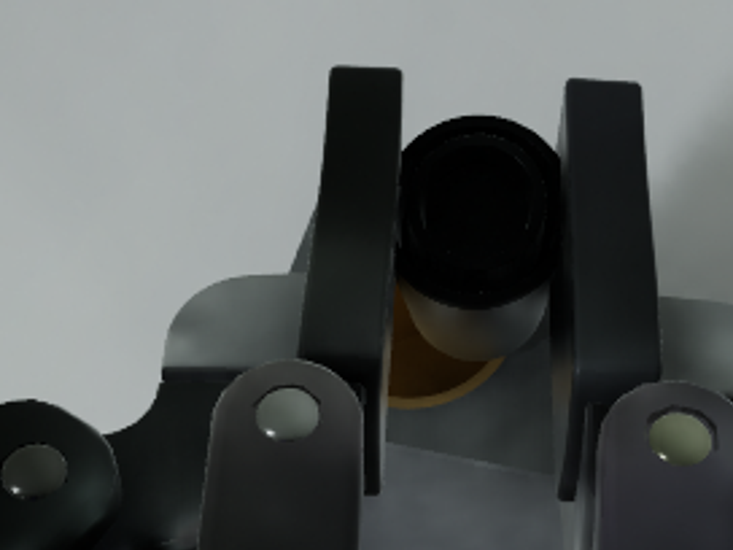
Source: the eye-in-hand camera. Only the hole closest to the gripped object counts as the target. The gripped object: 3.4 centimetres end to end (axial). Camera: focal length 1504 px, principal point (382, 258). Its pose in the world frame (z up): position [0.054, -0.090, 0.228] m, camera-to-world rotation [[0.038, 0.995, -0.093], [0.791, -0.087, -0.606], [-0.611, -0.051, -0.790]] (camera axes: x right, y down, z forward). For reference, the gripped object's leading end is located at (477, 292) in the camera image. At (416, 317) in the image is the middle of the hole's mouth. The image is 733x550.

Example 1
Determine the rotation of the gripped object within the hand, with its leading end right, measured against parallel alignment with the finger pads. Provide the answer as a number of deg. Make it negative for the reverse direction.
2
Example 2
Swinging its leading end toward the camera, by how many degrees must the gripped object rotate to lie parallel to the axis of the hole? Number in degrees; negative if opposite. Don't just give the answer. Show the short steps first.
Leading end at (477, 292)
30 mm back along its center line: (478, 212)
If it were straight, that would be at (450, 124)
The difference has a component of 79.3 px toward the camera
At about 7.67 px/mm, that's 79.3 / 7.67 = 10.3 mm
Its tail end leans asin(10.3 / 30) = 20° that way, so its leading end points away from the camera
Answer: 20
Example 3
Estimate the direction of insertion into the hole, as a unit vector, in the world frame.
[0.52, -0.42, -0.75]
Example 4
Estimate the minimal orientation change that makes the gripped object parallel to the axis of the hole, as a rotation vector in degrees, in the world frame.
[5, -16, 12]
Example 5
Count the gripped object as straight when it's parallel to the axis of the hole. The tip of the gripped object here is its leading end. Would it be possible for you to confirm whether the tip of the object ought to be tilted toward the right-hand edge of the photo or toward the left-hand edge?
It ought to be tilted toward the right-hand edge.
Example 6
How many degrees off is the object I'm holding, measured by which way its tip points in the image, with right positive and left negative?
-2°
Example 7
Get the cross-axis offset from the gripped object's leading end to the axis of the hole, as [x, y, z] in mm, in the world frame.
[0.6, -6.4, 4.0]
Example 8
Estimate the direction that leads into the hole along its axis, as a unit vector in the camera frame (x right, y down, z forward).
[0.14, 0.59, 0.80]
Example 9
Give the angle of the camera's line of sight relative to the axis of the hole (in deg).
35°
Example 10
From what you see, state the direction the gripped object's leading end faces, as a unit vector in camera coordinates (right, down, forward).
[0.06, 0.29, 0.96]
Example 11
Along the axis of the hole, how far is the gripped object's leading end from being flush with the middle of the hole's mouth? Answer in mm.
3.5 mm
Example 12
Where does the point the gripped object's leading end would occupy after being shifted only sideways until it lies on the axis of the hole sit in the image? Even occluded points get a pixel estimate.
(413, 300)
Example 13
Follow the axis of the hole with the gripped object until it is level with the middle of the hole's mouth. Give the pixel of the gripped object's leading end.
(479, 309)
